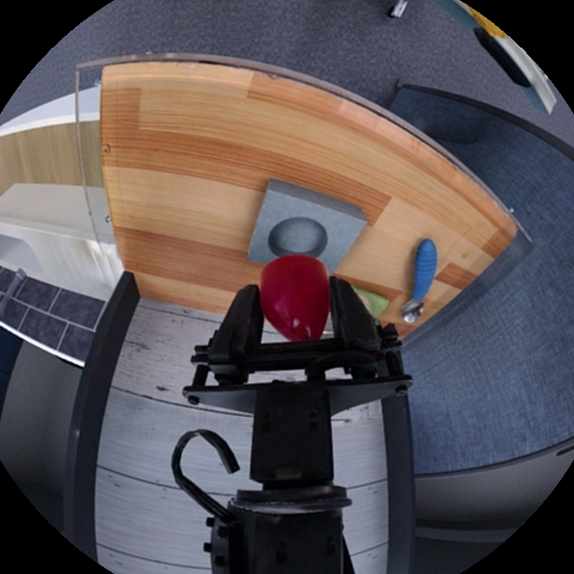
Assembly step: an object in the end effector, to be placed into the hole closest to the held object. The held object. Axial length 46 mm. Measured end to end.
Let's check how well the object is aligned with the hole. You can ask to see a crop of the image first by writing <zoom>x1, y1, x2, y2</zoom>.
<zoom>230, 190, 430, 390</zoom>
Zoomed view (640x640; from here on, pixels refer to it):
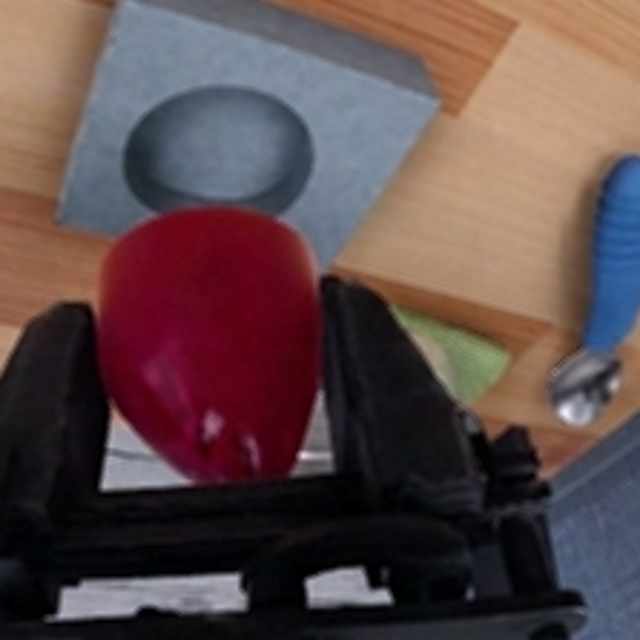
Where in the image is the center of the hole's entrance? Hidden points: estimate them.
(218, 165)
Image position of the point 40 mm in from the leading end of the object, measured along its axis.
(215, 473)
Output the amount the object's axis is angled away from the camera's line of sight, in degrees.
51°
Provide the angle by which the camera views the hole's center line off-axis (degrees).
40°
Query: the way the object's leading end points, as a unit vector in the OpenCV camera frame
[-0.02, -0.80, 0.59]
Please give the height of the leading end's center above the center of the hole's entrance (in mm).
34.2 mm
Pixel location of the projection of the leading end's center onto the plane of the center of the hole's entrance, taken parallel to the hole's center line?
(204, 167)
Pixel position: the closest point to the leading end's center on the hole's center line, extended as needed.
(224, 279)
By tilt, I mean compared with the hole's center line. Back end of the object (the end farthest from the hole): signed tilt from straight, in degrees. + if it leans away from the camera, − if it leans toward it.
3°
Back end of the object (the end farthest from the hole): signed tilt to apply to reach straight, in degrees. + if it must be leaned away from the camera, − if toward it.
-3°
